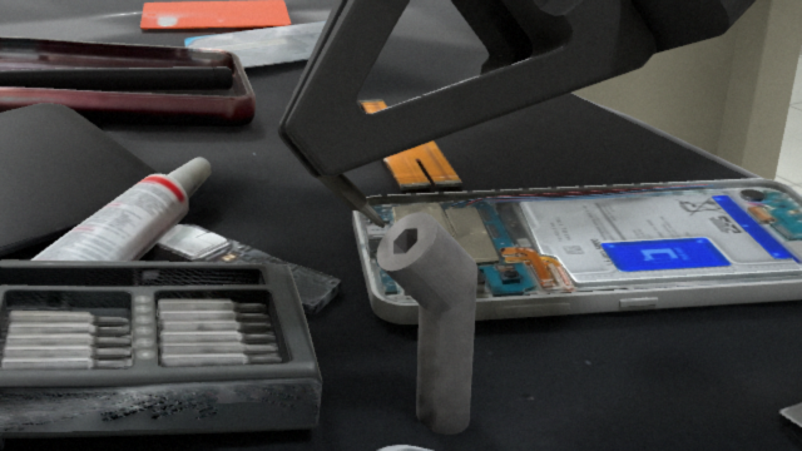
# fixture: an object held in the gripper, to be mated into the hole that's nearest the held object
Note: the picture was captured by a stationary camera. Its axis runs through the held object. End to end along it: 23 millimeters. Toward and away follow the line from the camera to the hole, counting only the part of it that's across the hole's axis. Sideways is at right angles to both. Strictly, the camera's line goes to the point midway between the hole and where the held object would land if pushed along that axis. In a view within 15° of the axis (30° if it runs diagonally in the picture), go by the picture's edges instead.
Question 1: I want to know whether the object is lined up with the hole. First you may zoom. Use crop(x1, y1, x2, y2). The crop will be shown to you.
crop(290, 120, 440, 270)
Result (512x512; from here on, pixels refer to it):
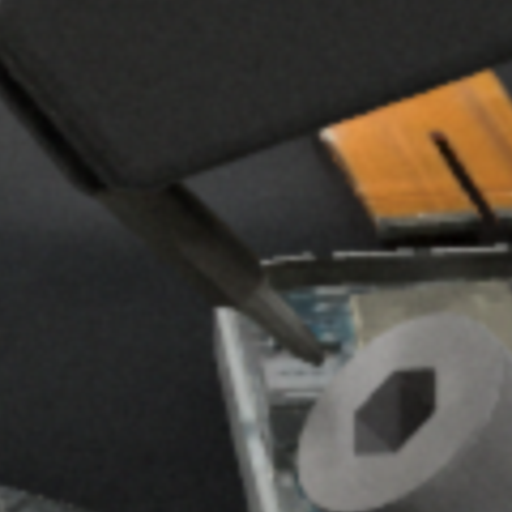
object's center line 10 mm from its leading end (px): (232, 278)
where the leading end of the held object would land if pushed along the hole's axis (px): (325, 366)
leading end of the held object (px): (319, 360)
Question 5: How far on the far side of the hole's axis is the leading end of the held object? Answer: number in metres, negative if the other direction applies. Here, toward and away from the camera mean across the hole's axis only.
0.010
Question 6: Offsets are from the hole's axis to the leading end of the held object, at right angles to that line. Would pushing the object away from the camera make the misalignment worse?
Yes
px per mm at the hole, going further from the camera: 8.8
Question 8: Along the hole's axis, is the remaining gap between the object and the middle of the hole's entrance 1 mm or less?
yes
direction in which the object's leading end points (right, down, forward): [0.56, 0.54, 0.63]
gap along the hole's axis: 0.001 m
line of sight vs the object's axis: 51.9 degrees
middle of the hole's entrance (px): (394, 411)
